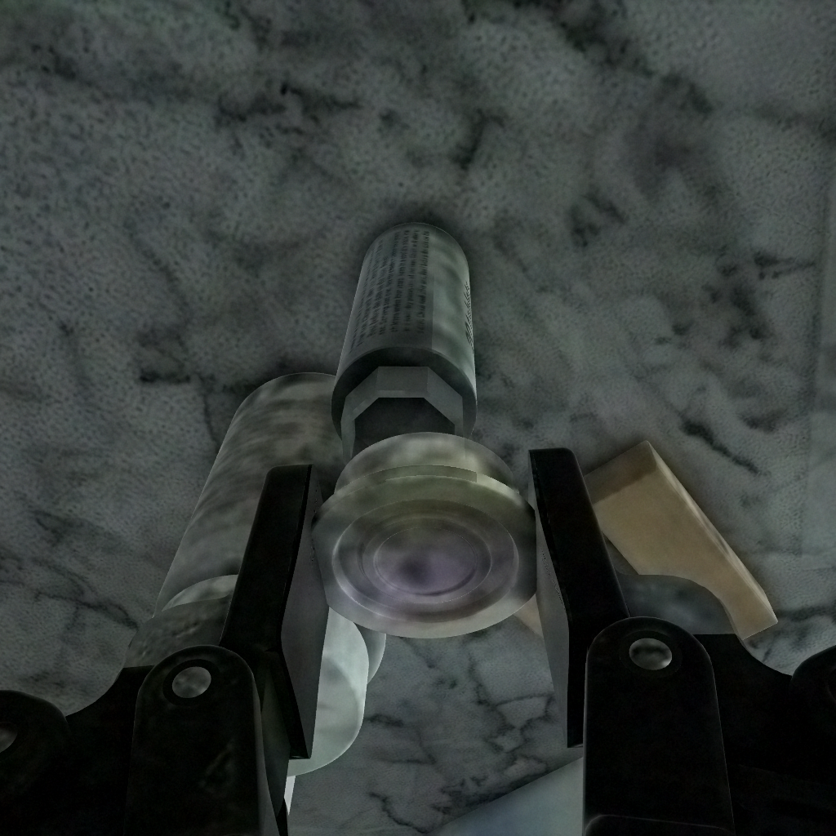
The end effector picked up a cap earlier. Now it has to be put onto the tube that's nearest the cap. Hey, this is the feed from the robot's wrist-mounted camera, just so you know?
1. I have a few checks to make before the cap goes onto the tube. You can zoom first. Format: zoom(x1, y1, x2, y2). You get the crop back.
zoom(190, 230, 570, 610)
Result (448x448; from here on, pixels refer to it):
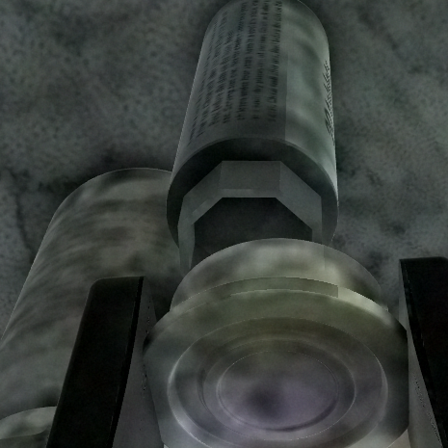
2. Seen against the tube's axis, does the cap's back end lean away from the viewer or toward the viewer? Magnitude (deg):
Away, 9°
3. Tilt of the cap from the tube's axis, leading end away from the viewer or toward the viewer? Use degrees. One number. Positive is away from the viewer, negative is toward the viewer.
-9
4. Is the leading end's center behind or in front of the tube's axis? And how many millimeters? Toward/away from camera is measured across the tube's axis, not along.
In front, 5.5 mm
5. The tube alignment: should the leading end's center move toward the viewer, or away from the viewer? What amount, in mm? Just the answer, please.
Away, 5.5 mm
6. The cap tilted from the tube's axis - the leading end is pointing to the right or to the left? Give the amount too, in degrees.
Left, 1°
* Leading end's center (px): (278, 319)
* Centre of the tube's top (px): (250, 251)
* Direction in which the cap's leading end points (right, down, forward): [0.01, -0.64, 0.77]
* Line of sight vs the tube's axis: 33°
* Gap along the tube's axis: 24.5 mm
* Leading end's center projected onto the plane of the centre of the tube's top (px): (282, 222)
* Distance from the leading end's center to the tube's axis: 7.2 mm
